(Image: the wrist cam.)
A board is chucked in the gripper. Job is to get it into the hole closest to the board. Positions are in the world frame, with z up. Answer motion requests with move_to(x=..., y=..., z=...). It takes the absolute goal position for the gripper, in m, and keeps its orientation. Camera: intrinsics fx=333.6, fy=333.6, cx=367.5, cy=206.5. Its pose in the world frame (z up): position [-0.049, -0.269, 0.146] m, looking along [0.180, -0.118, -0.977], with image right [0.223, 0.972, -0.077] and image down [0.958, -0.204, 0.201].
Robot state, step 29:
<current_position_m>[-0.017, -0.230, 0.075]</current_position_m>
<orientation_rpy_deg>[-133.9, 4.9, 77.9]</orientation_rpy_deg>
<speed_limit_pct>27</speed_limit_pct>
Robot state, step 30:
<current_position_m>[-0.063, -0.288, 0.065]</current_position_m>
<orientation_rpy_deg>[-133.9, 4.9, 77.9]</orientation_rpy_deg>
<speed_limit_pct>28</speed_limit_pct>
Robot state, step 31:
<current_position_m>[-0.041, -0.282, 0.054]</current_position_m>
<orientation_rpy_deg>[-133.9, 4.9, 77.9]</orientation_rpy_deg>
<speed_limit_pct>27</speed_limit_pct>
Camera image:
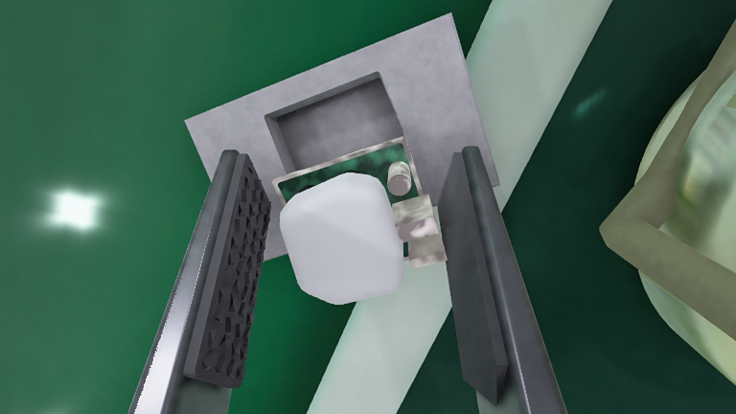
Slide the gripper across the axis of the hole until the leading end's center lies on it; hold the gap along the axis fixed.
move_to(x=-0.062, y=-0.286, z=0.054)
